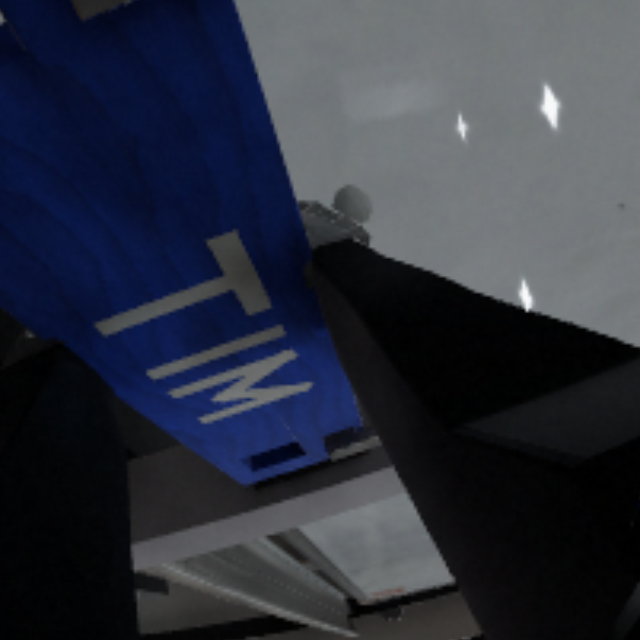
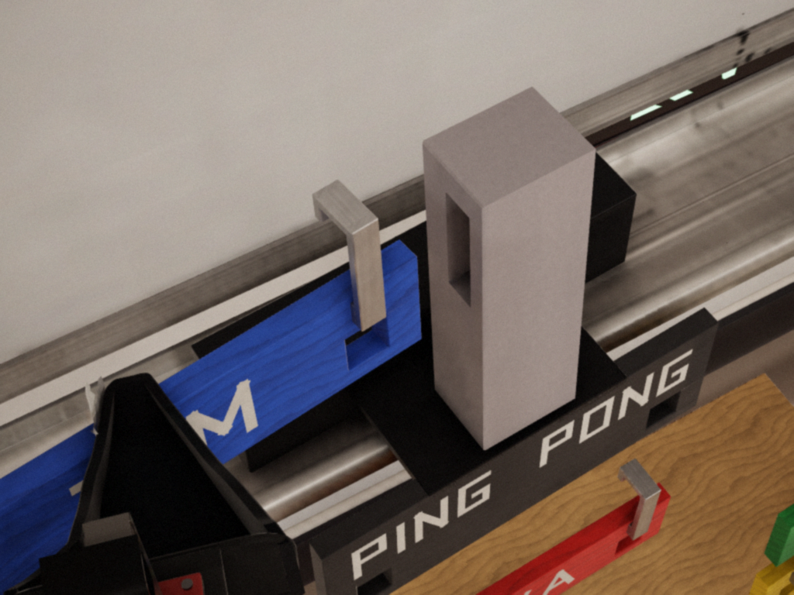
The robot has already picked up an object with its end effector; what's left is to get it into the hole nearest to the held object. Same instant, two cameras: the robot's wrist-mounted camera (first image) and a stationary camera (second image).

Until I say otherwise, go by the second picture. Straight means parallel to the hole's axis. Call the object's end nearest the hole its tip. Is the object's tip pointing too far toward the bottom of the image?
No

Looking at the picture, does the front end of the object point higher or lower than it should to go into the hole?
higher

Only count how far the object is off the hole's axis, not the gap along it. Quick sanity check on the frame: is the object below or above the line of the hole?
Below

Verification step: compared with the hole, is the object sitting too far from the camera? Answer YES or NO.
NO

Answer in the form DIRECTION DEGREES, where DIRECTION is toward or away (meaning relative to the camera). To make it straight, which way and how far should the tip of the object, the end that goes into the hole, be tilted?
toward 3

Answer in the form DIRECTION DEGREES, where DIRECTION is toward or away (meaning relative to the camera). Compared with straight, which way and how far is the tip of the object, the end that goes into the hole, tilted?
away 3

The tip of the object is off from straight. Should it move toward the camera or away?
toward
